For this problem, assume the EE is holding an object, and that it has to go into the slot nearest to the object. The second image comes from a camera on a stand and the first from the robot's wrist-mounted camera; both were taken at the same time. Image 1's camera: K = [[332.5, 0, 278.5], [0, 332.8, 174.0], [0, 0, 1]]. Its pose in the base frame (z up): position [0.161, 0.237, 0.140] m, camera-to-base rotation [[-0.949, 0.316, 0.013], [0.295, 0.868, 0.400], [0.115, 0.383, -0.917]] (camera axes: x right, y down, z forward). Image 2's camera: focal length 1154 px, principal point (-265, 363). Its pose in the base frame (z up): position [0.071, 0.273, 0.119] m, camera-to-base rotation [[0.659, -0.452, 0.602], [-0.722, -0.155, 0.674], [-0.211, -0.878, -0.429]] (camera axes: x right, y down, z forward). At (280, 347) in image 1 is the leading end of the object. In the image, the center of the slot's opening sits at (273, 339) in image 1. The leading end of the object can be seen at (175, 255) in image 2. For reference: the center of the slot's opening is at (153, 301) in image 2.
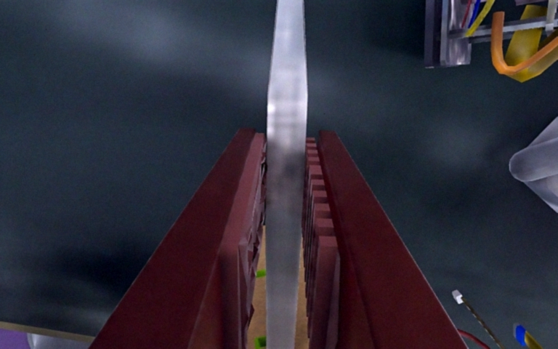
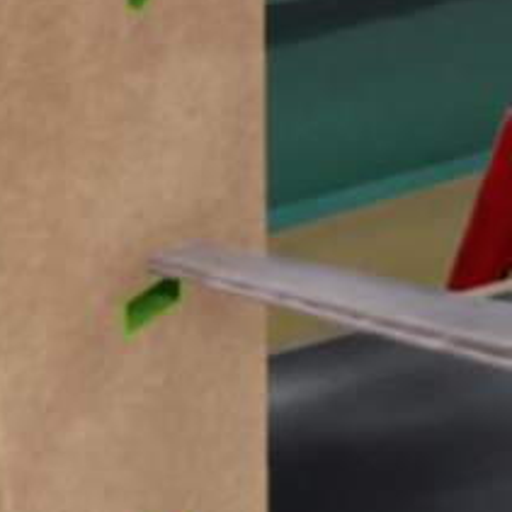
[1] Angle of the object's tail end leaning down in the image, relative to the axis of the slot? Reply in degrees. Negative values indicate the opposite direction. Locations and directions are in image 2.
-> +4
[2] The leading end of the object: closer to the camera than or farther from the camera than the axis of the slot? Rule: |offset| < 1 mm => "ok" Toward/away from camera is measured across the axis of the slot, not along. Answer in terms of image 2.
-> closer
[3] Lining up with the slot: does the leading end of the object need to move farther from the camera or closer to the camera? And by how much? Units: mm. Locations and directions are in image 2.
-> farther, 5 mm
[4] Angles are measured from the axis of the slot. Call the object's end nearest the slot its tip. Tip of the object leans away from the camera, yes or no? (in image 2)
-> Yes
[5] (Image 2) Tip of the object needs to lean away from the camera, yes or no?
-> No
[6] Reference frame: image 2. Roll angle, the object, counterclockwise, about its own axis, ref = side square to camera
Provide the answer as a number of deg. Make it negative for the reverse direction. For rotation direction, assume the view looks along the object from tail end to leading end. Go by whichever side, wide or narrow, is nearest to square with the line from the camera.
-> +20
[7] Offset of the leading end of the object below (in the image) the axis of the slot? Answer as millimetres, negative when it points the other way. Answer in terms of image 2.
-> -5
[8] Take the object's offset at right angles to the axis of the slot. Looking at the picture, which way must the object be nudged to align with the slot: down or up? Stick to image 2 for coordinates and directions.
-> Down
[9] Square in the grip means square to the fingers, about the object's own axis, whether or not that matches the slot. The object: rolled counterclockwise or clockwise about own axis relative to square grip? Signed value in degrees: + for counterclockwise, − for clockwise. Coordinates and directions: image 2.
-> -1
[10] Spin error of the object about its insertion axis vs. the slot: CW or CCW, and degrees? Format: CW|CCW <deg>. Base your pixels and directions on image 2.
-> CW 9
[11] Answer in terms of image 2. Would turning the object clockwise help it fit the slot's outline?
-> No.
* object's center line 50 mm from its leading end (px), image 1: (286, 203)
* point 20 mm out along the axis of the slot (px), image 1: (262, 293)
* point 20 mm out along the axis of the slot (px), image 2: (336, 337)
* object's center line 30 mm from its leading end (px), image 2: (461, 325)
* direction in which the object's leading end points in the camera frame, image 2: [-0.47, -0.27, 0.84]
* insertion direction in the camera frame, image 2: [-0.62, -0.22, 0.75]
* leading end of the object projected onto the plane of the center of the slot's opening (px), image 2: (138, 250)
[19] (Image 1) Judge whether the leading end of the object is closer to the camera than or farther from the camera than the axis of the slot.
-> closer
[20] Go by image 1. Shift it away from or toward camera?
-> Away
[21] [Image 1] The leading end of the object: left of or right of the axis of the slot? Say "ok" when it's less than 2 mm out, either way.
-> ok
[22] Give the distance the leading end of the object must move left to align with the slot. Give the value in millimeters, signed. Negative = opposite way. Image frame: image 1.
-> +2
